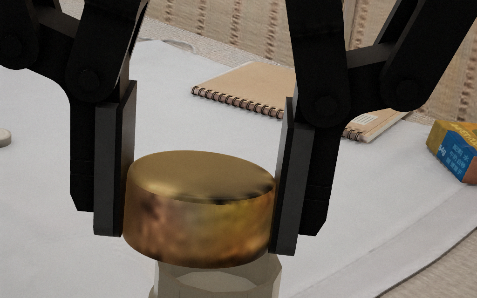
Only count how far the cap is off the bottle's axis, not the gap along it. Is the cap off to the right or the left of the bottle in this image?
The left
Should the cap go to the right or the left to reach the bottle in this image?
The right
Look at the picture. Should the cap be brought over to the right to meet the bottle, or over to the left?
right
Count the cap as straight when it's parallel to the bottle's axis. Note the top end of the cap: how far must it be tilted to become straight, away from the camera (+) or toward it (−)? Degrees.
-5°
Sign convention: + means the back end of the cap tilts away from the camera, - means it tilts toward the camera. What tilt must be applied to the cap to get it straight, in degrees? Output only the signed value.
-5
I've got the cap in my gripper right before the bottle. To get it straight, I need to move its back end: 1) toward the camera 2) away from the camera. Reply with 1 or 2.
1
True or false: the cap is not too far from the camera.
False
